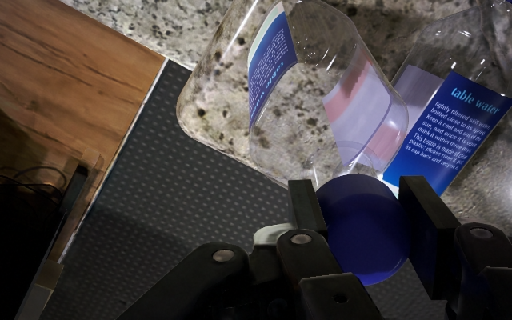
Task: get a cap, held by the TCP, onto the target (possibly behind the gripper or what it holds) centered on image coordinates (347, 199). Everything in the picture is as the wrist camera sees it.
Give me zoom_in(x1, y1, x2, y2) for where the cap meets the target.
zoom_in(290, 130, 460, 300)
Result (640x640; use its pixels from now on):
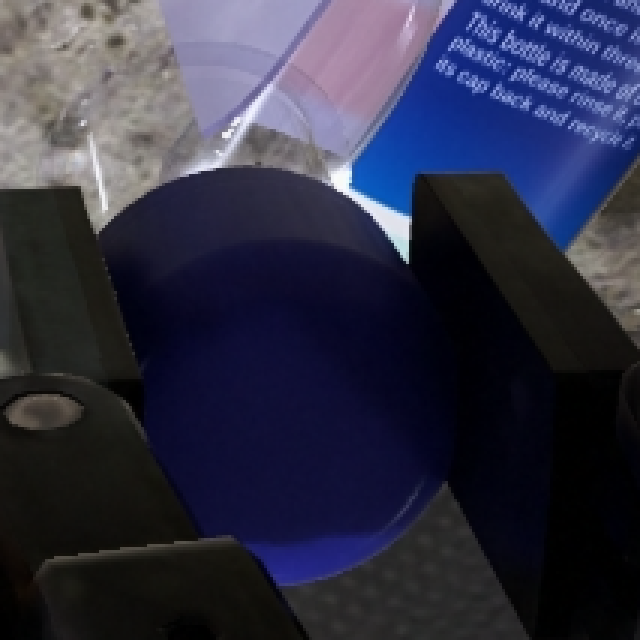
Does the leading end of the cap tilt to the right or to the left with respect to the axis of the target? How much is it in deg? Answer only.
4° left
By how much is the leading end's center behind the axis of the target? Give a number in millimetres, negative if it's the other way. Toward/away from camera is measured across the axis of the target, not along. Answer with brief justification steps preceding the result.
Leading end at (234, 330), target at (217, 263)
Gap along the axis ≈ 13.4 mm
Pushed straight on, it lands at (207, 243)
Its miss has a component of 22.0 px toward the viewer
Scale that way ≈ 8.49 px/mm
Offset = 22.0 / 8.49 = 2.6 mm
=> -2.6
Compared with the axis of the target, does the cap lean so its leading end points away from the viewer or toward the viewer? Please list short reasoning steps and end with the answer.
Leading end at (234, 330)
20 mm back along its center line: (283, 439)
If it were straight, that would be at (280, 486)
The difference has a component of 40.2 px toward the viewer
At about 9.44 px/mm, that's 40.2 / 9.44 = 4.3 mm
Its tail end leans asin(4.3 / 20) = 12° that way, so its leading end points away from the viewer
=> away
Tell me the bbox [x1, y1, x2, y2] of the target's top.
[84, 150, 351, 368]
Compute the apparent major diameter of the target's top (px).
269
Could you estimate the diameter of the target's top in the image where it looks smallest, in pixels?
212
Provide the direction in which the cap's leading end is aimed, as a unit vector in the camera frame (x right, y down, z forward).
[-0.02, -0.32, 0.95]
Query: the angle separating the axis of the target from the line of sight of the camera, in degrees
38
